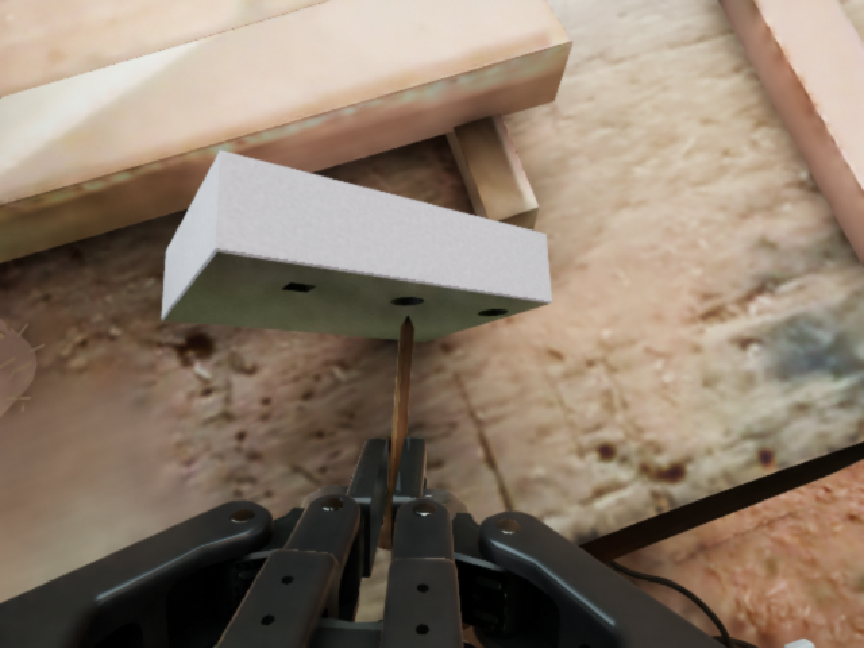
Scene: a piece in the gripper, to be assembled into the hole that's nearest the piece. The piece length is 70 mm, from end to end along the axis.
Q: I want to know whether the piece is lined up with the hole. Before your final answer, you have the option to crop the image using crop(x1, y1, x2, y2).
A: crop(350, 270, 490, 410)
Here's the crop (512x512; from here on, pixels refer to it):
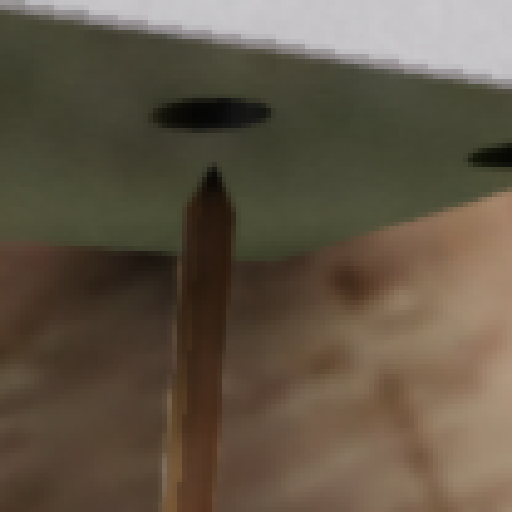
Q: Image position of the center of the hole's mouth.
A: (210, 115)
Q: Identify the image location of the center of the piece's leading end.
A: (213, 162)
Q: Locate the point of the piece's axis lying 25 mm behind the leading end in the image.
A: (192, 453)
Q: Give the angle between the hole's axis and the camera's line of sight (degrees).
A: 75°
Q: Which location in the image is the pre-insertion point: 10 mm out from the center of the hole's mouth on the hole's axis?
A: (213, 232)
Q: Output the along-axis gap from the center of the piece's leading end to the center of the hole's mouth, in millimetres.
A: 2.7 mm
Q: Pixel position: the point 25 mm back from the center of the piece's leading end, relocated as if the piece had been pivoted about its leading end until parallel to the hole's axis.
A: (222, 453)
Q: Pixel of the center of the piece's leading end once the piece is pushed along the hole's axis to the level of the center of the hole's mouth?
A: (212, 132)
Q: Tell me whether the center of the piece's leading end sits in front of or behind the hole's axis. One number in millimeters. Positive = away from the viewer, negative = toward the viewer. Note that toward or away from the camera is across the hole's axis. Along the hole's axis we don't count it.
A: 5.8
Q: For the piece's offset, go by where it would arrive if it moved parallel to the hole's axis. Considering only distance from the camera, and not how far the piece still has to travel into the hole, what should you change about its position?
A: Move it closer to the camera
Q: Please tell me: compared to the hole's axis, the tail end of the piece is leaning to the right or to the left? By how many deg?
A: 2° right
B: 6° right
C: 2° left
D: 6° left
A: D
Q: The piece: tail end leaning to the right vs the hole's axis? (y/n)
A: No
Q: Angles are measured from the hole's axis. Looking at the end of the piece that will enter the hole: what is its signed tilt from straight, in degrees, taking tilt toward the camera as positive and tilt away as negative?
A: 7°
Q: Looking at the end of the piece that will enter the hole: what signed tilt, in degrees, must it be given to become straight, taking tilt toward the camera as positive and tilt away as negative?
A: -7°
